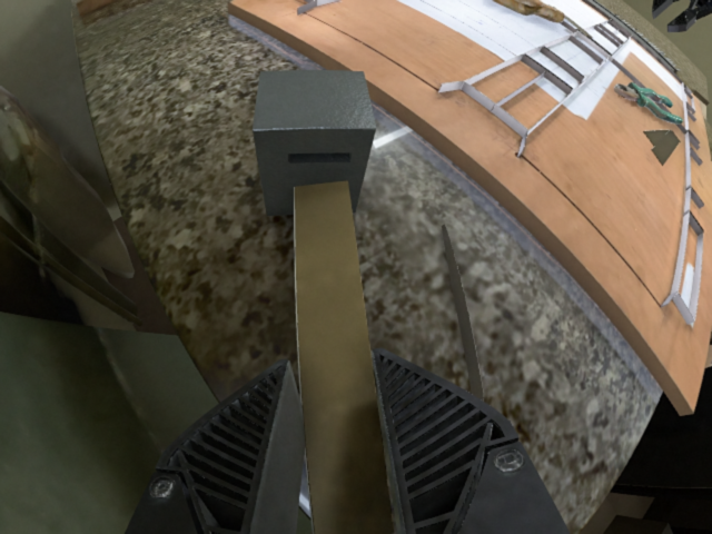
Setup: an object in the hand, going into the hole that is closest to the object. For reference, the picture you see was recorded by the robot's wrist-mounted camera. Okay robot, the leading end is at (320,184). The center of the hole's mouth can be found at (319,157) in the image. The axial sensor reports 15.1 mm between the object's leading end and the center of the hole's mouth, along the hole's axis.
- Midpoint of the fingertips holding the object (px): (336,392)
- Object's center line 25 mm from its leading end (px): (323,229)
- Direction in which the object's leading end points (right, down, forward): [-0.11, -0.86, 0.50]
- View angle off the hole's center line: 49°
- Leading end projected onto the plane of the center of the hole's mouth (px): (319,158)

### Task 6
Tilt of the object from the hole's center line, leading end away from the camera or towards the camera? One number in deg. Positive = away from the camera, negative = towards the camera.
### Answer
8

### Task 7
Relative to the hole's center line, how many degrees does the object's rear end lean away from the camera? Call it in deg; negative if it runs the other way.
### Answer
-8

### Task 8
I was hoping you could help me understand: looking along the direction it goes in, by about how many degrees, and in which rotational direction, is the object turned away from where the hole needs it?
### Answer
8° counterclockwise

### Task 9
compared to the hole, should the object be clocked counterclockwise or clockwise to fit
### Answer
clockwise

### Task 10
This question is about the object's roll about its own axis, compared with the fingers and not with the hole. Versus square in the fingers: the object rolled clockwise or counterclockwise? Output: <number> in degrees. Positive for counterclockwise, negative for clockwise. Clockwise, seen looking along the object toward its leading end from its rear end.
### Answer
-2
